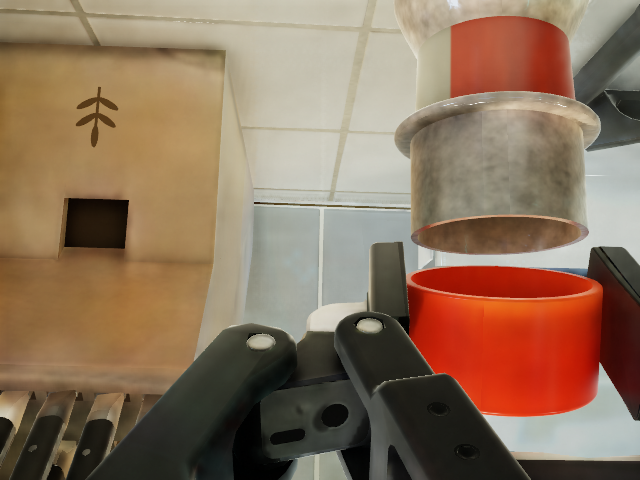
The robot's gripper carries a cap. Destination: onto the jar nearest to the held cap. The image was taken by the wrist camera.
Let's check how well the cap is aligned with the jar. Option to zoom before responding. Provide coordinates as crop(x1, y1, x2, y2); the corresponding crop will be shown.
crop(300, 140, 640, 480)
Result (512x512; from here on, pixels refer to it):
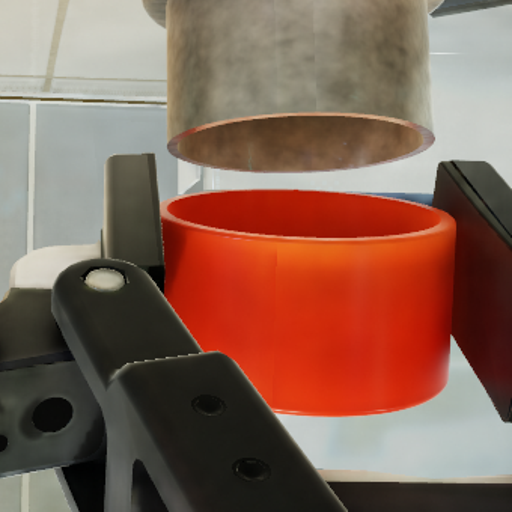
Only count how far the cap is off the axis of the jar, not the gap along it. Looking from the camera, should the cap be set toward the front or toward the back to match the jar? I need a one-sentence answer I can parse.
It should be set toward the front.
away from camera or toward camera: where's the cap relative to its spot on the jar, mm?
away from camera, 3.0 mm
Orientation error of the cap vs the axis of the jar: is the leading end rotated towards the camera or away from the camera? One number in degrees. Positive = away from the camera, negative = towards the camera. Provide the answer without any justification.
-20.0
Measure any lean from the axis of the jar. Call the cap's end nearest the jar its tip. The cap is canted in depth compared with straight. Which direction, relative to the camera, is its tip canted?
Toward the camera
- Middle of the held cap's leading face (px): (299, 211)
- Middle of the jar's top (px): (297, 146)
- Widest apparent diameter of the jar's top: 268 px
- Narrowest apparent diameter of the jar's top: 60 px
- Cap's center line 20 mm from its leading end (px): (295, 344)
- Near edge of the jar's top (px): (296, 112)
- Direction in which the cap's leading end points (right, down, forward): [0.00, -0.99, -0.12]
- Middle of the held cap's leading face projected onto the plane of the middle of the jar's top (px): (298, 150)
